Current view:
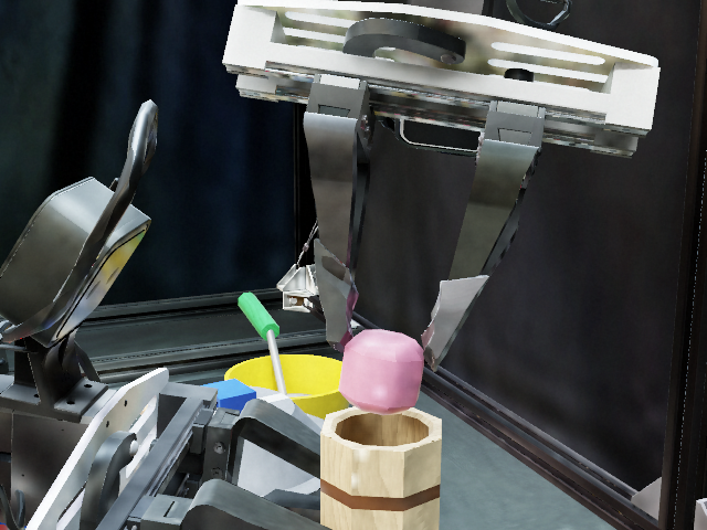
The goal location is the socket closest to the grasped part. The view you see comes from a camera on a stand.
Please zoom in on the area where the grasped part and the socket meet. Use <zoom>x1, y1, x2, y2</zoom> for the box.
<zoom>270, 320, 470, 520</zoom>
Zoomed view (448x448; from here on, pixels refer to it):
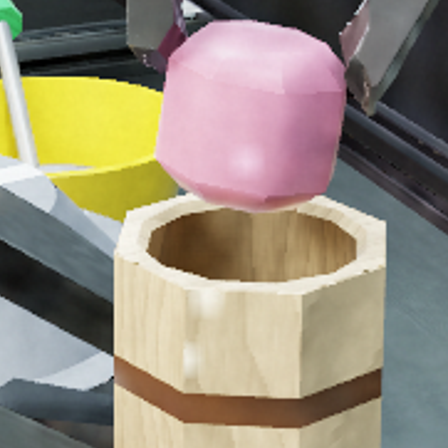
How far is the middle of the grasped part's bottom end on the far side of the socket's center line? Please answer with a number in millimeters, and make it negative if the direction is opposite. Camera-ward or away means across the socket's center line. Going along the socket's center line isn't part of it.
-2.1
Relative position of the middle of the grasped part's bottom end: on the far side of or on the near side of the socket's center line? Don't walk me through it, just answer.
Near side
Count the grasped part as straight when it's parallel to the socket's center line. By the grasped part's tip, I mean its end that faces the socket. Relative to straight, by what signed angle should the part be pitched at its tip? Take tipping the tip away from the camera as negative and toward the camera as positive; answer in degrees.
-3°
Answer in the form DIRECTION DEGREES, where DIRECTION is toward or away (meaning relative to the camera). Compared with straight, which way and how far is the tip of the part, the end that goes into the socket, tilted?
toward 3
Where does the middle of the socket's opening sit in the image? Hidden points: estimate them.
(253, 237)
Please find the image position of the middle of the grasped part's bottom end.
(240, 191)
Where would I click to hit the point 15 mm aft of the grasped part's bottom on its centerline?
(255, 99)
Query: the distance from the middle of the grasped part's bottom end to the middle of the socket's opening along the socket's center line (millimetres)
8.5
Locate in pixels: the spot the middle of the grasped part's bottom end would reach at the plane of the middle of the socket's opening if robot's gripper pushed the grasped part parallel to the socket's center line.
(240, 242)
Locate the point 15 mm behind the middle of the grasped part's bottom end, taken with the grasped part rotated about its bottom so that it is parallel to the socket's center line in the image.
(241, 100)
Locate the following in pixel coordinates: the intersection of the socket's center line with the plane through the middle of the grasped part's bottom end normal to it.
(253, 186)
